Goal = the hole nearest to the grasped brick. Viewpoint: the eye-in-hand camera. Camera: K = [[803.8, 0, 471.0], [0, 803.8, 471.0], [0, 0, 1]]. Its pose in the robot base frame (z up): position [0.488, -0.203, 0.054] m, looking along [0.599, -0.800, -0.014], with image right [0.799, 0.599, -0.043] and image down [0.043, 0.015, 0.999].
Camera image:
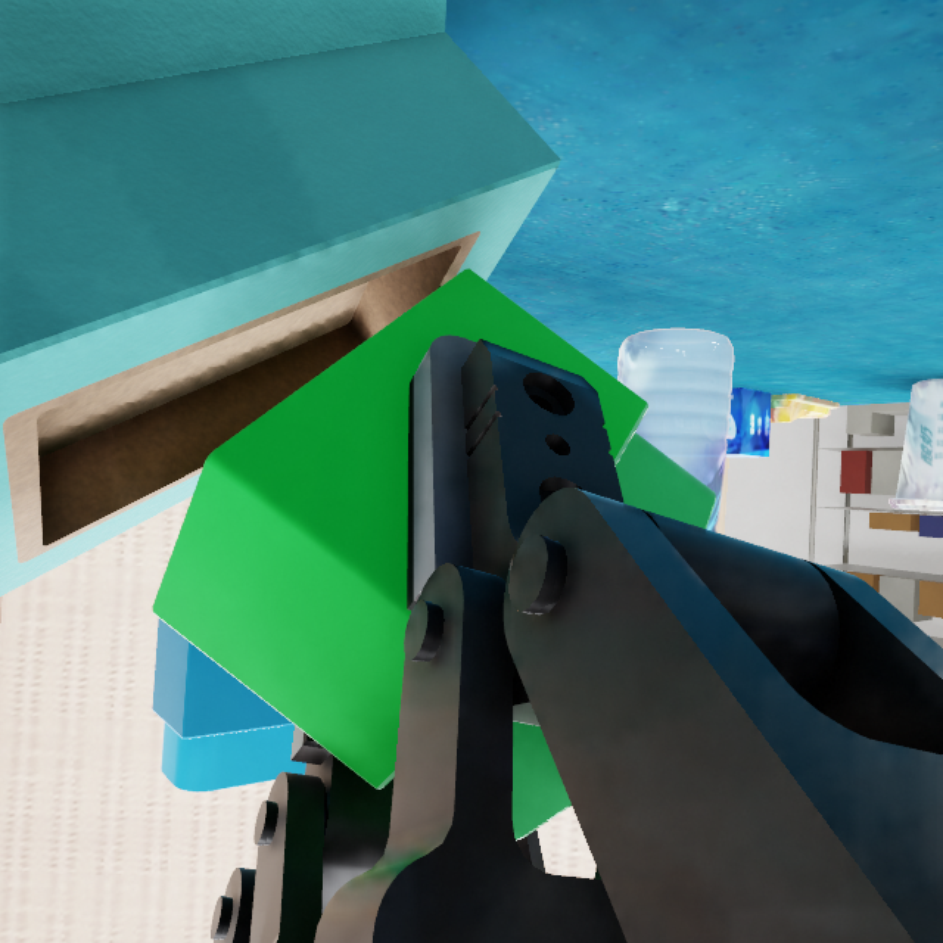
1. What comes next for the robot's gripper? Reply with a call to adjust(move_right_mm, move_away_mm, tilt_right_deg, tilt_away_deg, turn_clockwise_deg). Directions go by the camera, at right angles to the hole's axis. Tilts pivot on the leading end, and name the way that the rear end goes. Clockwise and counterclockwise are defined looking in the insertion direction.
adjust(-4.4, 3.1, -14, -4, -11)

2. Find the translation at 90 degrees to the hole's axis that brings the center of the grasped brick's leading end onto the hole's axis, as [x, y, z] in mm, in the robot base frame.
[-1.0, -4.0, 3.4]

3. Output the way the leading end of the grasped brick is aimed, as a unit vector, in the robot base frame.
[-0.64, -0.52, -0.57]

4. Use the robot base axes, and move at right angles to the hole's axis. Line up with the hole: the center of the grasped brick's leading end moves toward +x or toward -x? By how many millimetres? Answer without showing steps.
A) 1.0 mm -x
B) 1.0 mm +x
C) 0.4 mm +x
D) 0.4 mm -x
A

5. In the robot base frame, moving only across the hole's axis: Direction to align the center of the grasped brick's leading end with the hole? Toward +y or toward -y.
-y
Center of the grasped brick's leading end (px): [328, 418]
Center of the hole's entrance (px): [264, 387]
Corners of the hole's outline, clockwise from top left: [36, 415], [463, 243], [390, 372], [42, 548]
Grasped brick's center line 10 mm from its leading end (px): [384, 461]
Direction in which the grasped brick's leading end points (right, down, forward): [-0.79, -0.61, 0.04]
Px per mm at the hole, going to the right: 7.0
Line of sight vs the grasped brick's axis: 78°
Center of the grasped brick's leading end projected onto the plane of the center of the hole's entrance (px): [283, 362]
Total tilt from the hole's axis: 14°
